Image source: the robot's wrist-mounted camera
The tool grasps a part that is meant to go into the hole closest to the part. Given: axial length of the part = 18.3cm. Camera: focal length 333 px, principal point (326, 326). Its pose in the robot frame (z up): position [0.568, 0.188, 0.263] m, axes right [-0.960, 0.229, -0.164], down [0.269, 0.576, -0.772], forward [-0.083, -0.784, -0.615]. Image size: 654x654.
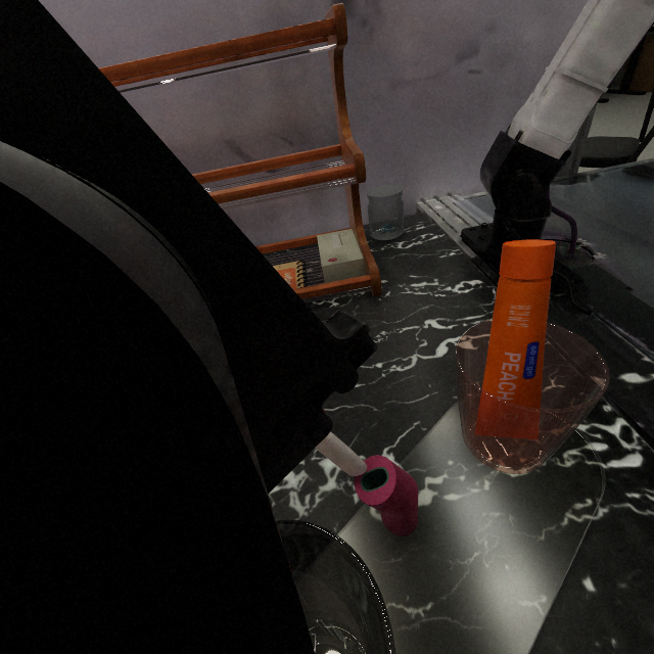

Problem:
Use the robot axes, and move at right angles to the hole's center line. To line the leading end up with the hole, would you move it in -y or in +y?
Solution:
+y
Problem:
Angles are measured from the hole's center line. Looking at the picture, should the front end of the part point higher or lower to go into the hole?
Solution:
higher
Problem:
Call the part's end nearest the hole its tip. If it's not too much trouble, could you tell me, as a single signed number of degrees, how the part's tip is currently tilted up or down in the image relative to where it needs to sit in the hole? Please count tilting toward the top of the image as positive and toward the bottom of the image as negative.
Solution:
-6.0°
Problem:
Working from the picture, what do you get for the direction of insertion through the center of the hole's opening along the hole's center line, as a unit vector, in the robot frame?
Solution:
[-0.45, 0.00, -0.89]
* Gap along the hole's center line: 2 mm
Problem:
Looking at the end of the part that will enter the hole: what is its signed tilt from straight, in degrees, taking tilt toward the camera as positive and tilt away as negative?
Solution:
5.7°
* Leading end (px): (361, 472)
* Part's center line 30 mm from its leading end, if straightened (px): (334, 455)
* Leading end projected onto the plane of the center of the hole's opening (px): (363, 473)
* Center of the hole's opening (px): (374, 479)
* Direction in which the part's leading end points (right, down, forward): [0.58, 0.66, 0.47]
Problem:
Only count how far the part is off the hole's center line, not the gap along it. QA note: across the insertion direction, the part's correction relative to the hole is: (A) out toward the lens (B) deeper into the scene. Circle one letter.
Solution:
A
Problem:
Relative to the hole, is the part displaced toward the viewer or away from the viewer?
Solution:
Away from the viewer
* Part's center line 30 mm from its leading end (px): (333, 448)
